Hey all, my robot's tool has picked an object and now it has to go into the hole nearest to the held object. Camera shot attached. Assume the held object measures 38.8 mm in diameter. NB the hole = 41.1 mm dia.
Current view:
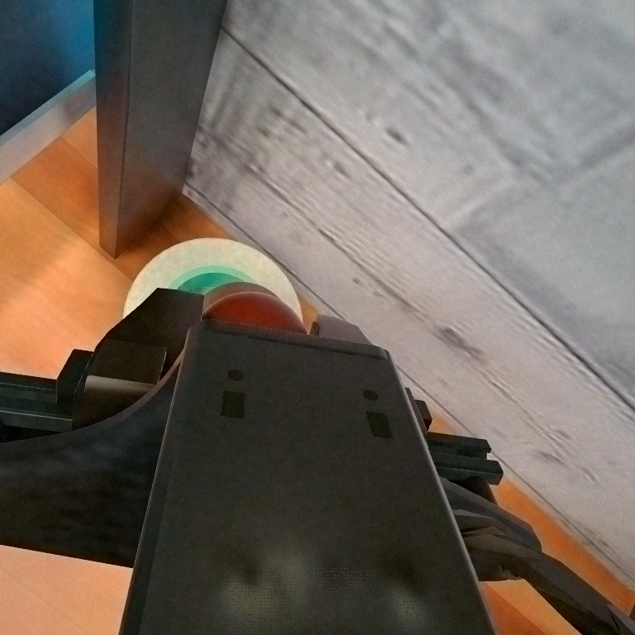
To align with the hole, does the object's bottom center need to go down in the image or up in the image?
Up
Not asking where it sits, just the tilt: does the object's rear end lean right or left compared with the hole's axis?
Left
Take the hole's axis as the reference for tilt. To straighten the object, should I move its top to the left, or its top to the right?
Top to the right
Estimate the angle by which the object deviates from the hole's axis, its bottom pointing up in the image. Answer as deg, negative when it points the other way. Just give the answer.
13.8
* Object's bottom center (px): (240, 336)
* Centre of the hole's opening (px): (217, 322)
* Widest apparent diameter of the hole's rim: 105 px
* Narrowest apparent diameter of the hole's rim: 101 px
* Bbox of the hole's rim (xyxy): [163, 272, 268, 374]
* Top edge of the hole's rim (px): (219, 272)
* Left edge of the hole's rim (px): (163, 319)
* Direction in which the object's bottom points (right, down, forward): [-0.18, -0.04, 0.98]
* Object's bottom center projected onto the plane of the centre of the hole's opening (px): (229, 345)
